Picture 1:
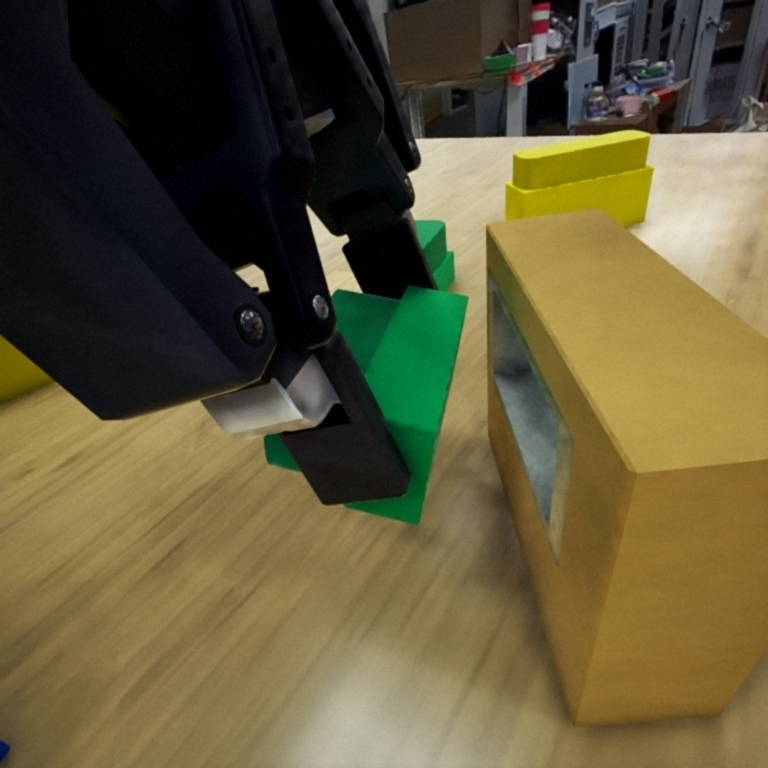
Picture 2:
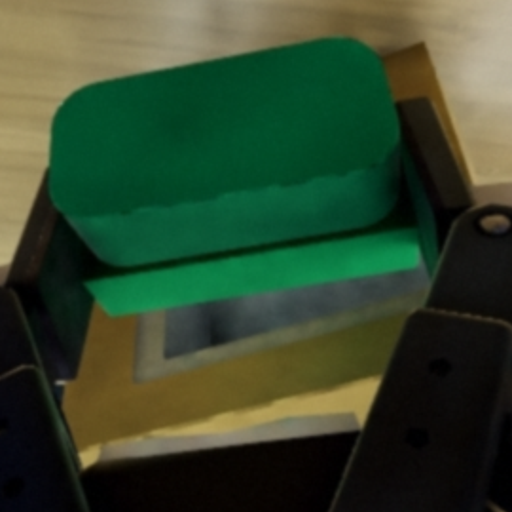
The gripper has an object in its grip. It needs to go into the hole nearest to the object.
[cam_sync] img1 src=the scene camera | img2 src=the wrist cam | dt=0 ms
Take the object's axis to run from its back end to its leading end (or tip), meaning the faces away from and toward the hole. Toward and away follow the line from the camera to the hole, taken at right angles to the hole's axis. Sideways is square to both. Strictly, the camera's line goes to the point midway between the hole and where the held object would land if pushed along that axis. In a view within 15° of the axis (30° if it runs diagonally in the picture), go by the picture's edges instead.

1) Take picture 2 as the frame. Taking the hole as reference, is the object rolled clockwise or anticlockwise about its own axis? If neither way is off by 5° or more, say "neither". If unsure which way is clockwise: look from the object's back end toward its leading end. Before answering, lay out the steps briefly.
Across its leading end, its midline runs from (108, 246) to (401, 196)
Matched to the hole, that would run from (108, 245) to (401, 197)
So it's rolled about 0°
=> neither
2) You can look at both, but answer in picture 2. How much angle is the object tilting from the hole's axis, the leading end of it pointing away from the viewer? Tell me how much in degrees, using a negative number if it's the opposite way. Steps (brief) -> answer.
Leading end at (251, 222)
30 mm back along its center line: (225, 150)
If it were straight, that would be at (184, 134)
The difference has a component of 31.6 px toward the viewer
At about 3.5 px/mm, that's 31.6 / 3.5 = 9.0 mm
Its back end leans asin(9.0 / 30) = 17° that way, so its leading end points away from the viewer
=> +17
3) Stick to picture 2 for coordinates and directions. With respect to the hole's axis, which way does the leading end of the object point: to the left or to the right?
Left
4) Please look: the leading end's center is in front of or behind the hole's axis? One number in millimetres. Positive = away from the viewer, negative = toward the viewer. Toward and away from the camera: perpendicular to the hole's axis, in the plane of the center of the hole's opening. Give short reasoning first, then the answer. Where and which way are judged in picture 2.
Picture 2: leading end at (251, 222), hole at (287, 261)
Picture 1: leading end at (446, 397), hole at (517, 394)
Let g be the gap along the axis, d the offset away from picture 2's camera, and s the offset to the right in picture 2
s ≈ -1.1 mm
In picture 2 it looks 10.9 mm out along the axis: 0.63 g + 0.77 d = 10.9
In picture 1 it looks 18.4 mm out along the axis: 0.98 g + 0.04 d + 0.2 s = 18.4
Solving: g = 19.1 mm, d = -1.4 mm
=> -1.4
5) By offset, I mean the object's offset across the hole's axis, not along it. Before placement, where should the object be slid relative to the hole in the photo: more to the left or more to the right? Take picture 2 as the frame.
It should be slid more to the right.
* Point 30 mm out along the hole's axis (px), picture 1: (407, 406)
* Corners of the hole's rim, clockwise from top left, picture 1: (493, 288), (559, 427), (548, 529), (493, 374)
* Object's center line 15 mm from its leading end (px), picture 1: (392, 386)
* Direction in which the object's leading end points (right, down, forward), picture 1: [0.97, 0.20, -0.15]
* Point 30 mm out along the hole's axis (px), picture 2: (230, 185)
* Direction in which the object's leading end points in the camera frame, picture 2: [0.19, 0.57, 0.80]
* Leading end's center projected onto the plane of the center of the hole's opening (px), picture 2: (287, 268)
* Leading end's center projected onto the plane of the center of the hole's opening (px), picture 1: (518, 389)
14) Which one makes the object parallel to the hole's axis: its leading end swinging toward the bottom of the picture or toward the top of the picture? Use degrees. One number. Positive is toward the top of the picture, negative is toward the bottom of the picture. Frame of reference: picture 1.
+19
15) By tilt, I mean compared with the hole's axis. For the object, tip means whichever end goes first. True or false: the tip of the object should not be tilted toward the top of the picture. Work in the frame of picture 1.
False
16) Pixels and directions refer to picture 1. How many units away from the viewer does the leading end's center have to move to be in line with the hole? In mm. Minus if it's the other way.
+1.4
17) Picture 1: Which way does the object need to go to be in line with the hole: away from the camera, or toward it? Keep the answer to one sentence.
It needs to go away from the camera.
